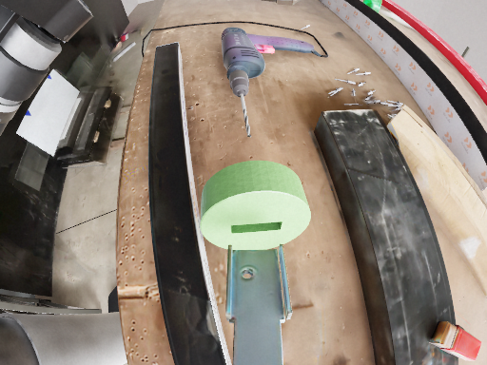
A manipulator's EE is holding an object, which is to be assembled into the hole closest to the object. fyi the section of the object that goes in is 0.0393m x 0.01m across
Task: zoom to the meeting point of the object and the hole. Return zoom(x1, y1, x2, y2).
zoom(140, 125, 380, 365)
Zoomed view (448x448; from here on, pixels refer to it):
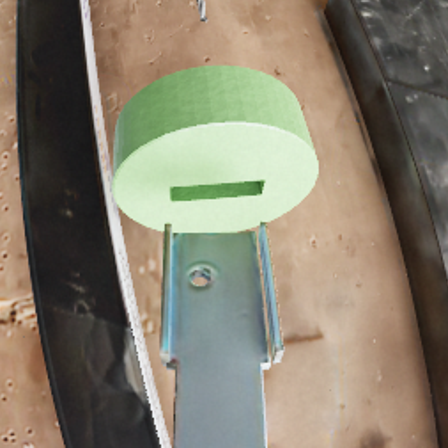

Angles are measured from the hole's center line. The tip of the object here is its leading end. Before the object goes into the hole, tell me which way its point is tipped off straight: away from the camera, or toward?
Away

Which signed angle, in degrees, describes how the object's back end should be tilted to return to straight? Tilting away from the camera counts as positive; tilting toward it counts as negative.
+14°

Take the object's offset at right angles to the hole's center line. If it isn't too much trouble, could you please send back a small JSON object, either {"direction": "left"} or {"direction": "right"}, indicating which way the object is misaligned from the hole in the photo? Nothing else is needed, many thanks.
{"direction": "left"}

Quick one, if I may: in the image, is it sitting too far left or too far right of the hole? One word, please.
left

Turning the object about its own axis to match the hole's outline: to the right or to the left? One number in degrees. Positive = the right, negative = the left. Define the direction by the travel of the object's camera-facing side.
1

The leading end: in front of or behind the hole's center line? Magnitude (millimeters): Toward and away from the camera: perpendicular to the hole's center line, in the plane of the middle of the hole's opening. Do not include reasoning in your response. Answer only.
11.8 mm in front

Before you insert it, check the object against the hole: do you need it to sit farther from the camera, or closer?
Farther

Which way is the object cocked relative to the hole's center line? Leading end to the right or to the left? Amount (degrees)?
3° right

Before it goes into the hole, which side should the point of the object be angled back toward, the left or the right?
It should be angled back toward the left.
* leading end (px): x=215, y=229
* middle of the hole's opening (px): x=217, y=191
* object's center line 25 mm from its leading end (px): x=217, y=283
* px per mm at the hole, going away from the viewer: 1.2
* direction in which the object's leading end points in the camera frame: [0.01, -0.55, 0.83]
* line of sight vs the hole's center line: 59°
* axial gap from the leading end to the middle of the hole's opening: 24.1 mm
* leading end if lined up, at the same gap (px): x=223, y=240
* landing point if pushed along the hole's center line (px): x=208, y=177
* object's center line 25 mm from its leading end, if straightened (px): x=222, y=289
